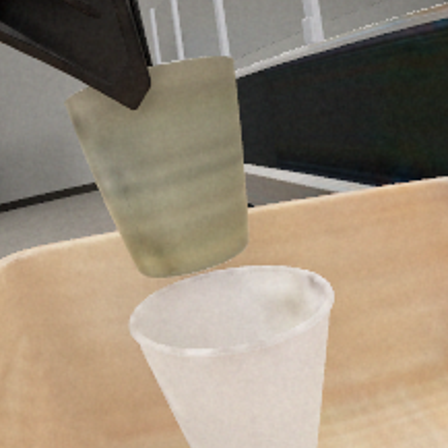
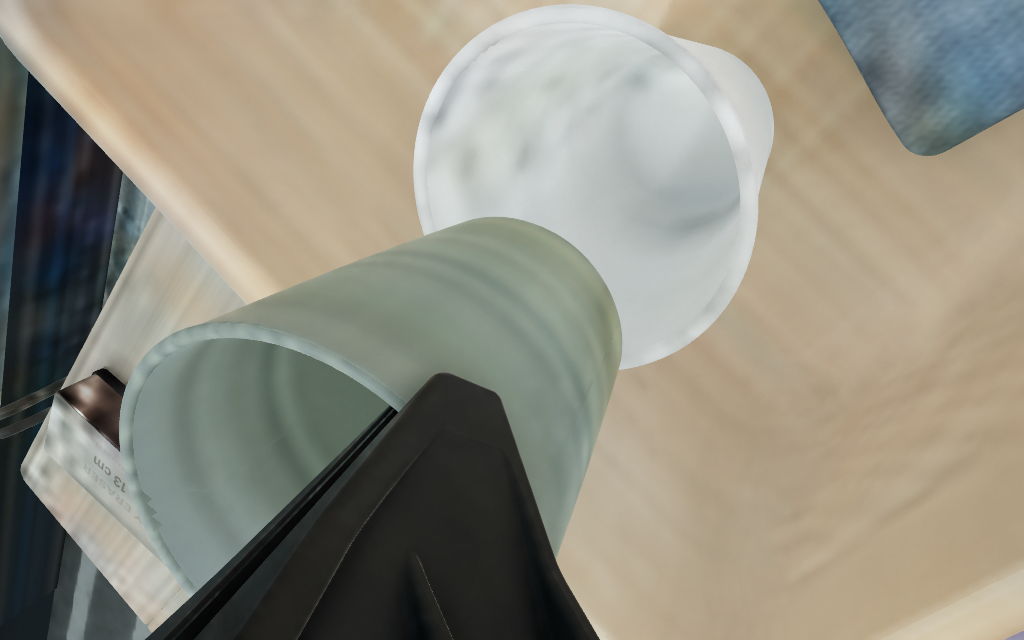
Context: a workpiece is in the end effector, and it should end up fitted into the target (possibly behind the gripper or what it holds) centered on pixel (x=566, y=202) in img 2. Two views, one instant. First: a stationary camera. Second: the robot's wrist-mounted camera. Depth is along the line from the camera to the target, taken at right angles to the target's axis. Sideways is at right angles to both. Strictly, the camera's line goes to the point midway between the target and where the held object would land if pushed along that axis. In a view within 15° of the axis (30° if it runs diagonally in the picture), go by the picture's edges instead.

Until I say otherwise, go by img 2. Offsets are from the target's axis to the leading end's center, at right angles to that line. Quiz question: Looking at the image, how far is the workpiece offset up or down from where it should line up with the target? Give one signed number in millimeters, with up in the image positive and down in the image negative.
-16.8 mm
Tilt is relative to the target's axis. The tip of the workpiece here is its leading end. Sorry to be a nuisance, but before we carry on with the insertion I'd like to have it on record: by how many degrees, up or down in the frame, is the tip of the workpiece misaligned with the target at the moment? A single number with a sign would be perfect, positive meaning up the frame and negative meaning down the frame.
+5°
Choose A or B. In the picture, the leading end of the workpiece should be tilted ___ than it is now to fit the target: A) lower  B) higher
A
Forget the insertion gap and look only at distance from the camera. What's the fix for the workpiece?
Move it toward the camera.
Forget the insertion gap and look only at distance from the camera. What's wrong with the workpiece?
Too far from the camera.
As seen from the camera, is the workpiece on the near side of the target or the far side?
far
